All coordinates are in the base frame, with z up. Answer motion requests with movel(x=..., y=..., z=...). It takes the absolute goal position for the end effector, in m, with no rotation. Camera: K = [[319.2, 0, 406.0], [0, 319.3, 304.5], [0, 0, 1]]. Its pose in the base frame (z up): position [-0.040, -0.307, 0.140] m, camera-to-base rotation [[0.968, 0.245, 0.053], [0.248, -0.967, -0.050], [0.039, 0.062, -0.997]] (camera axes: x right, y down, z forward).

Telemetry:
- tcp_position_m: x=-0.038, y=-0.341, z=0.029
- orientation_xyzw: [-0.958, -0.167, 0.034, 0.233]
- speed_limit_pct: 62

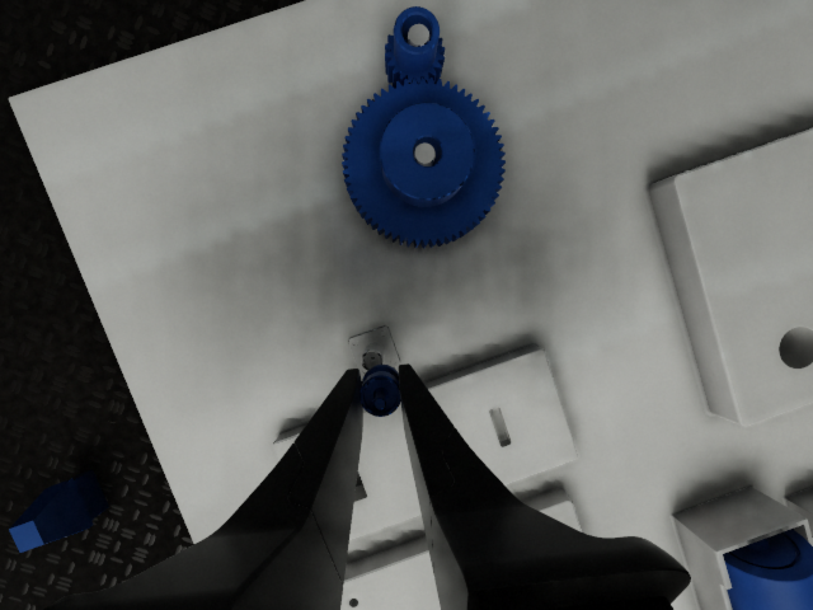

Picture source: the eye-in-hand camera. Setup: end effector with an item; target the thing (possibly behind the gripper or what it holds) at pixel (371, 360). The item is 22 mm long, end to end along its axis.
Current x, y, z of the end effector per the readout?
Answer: x=-0.038, y=-0.341, z=0.029
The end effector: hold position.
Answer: movel(x=-0.038, y=-0.341, z=0.029)
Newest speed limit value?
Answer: 62%
